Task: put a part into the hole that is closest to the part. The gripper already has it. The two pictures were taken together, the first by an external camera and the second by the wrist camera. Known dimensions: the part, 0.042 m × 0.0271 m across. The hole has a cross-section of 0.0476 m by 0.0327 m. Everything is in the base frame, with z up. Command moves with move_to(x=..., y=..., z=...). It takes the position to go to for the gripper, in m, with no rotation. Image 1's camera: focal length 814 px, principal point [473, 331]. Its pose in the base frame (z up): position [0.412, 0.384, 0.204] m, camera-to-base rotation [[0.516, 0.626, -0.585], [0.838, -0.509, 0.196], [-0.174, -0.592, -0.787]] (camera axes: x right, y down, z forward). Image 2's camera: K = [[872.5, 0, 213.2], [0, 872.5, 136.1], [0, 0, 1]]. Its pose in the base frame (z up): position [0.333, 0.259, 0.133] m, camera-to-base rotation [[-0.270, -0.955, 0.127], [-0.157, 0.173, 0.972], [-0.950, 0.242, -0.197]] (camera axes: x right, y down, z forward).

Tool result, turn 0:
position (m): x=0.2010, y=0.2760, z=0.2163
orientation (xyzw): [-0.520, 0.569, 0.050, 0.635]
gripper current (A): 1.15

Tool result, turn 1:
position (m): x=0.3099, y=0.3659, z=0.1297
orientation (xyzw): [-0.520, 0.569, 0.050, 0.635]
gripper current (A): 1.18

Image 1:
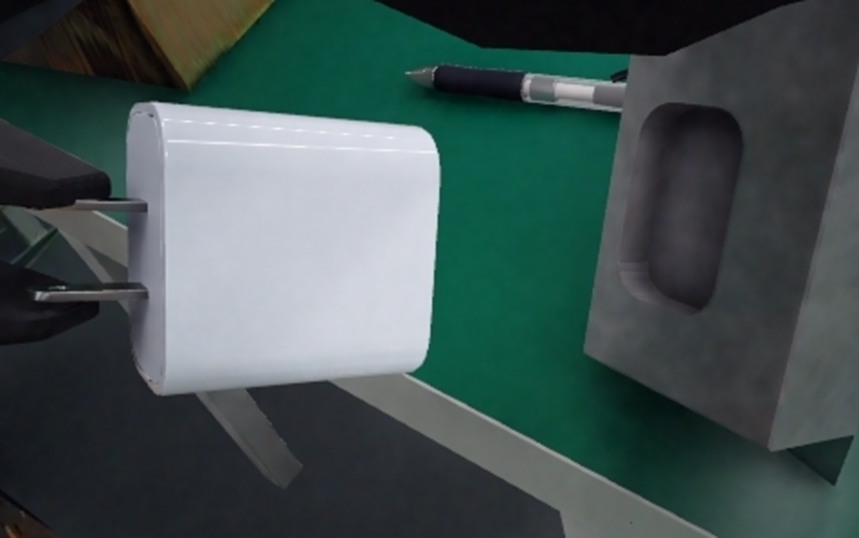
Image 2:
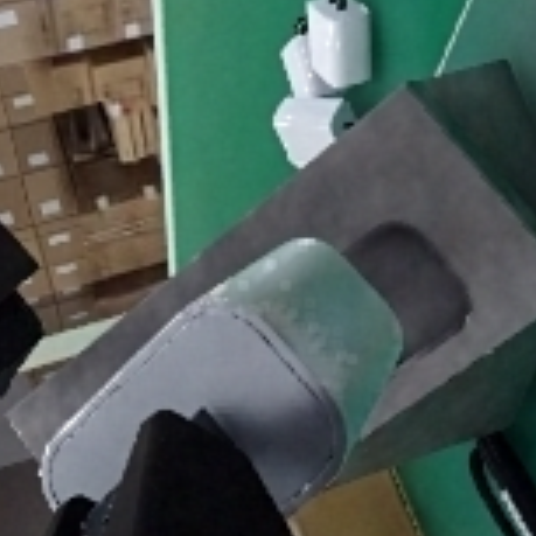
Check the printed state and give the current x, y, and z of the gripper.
x=0.3099, y=0.3659, z=0.1297
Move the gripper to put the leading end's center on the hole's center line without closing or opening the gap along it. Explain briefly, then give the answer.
Now at x=0.3099, y=0.3659, z=0.1297
Move by x=-0.0128, y=0.0021, z=0.0010
x: 0.3099 - 0.0128 = 0.2971
y: 0.3659 + 0.0021 = 0.3680
z: 0.1297 + 0.0010 = 0.1307
=> move_to(x=0.2971, y=0.3680, z=0.1307)
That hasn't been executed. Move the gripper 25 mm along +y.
move_to(x=0.3099, y=0.3909, z=0.1297)
